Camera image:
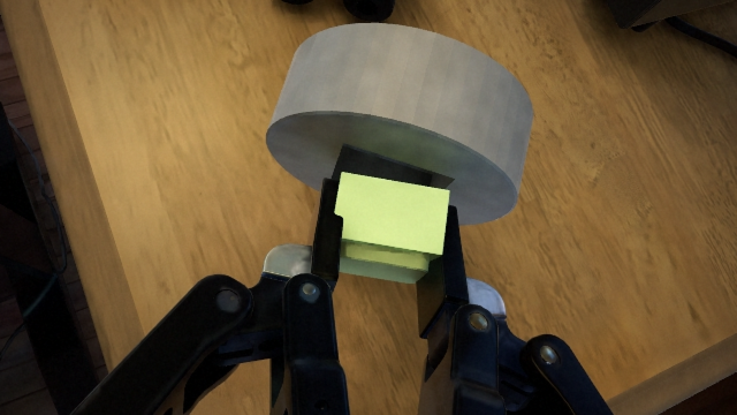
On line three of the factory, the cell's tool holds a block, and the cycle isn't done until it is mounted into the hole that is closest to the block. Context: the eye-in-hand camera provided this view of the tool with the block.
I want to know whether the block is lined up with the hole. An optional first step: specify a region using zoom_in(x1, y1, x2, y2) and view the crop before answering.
zoom_in(290, 50, 560, 320)
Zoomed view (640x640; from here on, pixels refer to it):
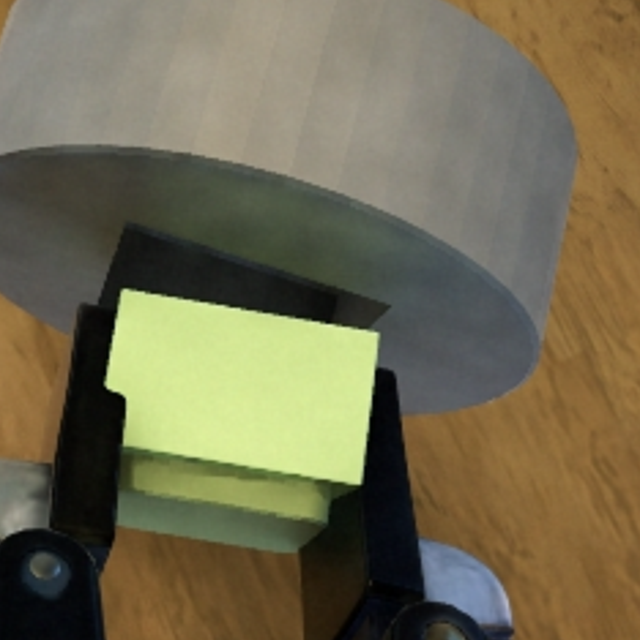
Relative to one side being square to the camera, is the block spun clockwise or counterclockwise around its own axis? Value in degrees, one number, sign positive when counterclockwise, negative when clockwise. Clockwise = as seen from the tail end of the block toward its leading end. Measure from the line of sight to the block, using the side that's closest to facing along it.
-4
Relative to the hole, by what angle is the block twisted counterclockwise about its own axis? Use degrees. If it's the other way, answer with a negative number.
5
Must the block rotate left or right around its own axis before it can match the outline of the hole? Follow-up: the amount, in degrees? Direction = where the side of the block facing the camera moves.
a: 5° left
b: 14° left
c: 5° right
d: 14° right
c
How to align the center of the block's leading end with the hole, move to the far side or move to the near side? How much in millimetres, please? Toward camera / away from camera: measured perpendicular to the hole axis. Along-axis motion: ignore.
13.8 mm to the far side
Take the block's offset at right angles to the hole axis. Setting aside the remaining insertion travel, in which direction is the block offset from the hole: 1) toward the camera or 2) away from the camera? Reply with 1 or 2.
1
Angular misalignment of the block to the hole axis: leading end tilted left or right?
Left
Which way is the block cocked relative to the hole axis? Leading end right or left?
Left
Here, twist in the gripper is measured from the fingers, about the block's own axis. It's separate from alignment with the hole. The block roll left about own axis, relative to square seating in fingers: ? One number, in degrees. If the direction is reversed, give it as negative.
8
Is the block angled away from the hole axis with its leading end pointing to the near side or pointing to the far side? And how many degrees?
1° to the near side
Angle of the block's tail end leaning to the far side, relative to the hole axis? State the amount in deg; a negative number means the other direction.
1
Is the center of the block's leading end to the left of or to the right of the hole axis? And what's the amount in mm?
2.1 mm right
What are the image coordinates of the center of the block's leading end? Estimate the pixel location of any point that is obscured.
x=236, y=348
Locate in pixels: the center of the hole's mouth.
x=231, y=306
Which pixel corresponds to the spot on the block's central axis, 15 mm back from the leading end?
x=220, y=457
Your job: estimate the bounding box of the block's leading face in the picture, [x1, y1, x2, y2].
[114, 288, 380, 398]
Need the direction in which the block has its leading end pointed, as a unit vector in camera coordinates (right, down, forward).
[0.15, -0.95, 0.28]
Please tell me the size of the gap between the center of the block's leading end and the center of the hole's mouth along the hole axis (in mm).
10.8
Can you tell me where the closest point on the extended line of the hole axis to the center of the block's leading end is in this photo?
x=213, y=374
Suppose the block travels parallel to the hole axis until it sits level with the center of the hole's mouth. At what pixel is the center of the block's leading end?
x=255, y=275
